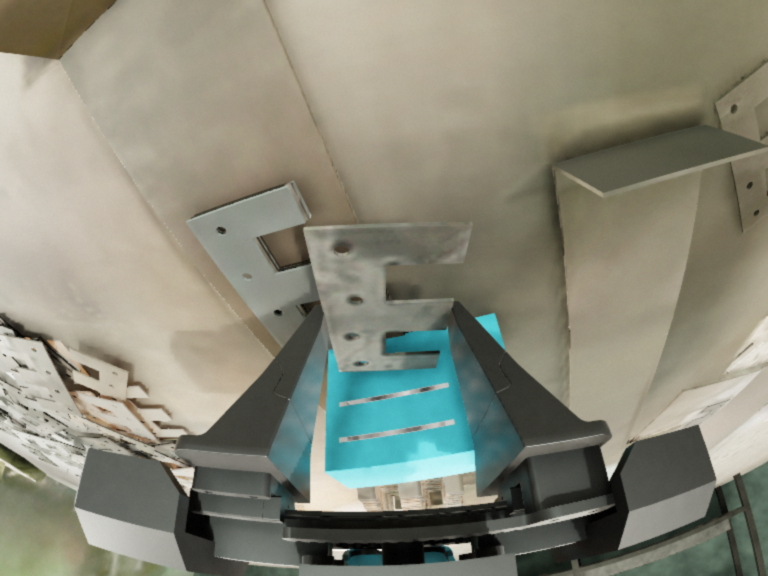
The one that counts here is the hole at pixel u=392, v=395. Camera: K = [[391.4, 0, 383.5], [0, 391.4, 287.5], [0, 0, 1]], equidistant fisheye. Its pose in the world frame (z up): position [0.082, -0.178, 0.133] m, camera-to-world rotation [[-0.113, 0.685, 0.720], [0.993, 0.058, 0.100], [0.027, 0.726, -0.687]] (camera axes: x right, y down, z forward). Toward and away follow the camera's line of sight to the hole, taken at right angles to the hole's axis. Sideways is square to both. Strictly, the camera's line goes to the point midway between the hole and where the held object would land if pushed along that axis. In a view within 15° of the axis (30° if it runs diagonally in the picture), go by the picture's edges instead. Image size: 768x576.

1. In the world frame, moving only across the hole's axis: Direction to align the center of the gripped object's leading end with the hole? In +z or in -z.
+z

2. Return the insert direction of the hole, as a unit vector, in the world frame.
[0.92, 0.39, 0.00]

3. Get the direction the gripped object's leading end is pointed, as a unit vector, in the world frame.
[0.98, 0.12, -0.15]

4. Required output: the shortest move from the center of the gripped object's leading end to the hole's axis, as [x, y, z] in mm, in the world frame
[0.3, -0.8, 9.4]

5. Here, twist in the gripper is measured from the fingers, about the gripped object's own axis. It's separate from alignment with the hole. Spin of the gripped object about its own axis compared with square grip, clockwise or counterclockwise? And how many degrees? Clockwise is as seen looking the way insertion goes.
counterclockwise, 1 degree

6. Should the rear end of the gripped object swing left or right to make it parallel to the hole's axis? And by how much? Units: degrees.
left, 11 degrees

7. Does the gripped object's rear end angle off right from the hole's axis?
yes

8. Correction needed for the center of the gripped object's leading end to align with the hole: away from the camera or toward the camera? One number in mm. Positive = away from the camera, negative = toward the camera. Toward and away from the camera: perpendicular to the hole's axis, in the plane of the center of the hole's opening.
-8

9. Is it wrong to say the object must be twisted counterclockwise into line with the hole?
No

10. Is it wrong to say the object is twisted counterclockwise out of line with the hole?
Yes

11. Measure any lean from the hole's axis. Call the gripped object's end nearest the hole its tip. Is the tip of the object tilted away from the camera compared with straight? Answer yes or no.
yes

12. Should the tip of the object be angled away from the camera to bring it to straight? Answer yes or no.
no

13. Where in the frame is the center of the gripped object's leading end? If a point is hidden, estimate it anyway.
(387, 369)

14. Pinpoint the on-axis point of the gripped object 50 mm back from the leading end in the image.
(387, 318)

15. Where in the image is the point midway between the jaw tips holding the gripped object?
(391, 308)

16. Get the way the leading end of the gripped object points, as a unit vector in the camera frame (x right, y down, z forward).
[0.00, 0.57, 0.82]

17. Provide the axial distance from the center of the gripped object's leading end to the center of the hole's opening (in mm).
11 mm

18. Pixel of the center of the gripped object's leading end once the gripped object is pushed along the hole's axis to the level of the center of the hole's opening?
(393, 379)
